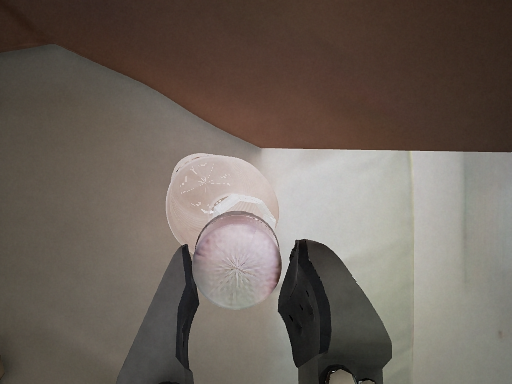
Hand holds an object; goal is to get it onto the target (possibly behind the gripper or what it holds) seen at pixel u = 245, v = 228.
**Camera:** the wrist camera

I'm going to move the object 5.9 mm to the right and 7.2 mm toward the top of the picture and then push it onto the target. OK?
Not yet. Tilt the object's tail end 9.4° to the right, pivoting on its leading end. Then make that move, and guide it straight on.
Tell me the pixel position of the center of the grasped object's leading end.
[237, 252]
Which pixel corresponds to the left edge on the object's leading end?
[195, 252]
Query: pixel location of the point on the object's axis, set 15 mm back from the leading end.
[238, 263]
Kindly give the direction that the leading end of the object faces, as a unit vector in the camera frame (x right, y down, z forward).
[-0.07, -0.11, 0.99]
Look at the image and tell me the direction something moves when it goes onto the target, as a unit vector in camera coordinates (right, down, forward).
[-0.24, -0.09, 0.97]
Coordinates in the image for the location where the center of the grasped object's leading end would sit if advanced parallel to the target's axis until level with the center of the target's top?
[232, 245]
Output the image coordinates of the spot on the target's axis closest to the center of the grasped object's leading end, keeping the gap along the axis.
[251, 233]
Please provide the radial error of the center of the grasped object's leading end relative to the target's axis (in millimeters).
9.4 mm
